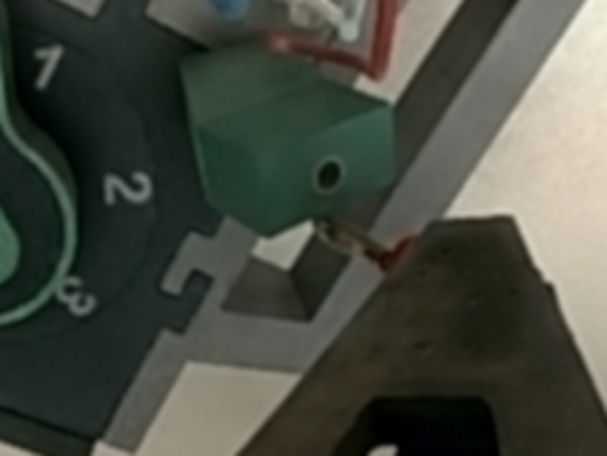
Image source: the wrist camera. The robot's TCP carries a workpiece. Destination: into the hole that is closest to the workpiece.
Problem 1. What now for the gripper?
Tilt the workpiece's back end 3 degrees toward the viewer, pivoting on its leading end. Move the workpiece 6.9 mm toward the top of the picture. Then push it straight in.
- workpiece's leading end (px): [317, 221]
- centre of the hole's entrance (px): [328, 175]
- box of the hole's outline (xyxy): [315, 159, 341, 191]
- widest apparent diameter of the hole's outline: 34 px
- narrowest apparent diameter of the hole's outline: 24 px
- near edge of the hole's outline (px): [318, 169]
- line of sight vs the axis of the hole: 44 degrees
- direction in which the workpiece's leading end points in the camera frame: [-0.70, -0.41, 0.58]
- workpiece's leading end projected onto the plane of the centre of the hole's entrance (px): [308, 216]
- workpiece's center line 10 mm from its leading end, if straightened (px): [360, 245]
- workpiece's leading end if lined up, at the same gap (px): [338, 180]
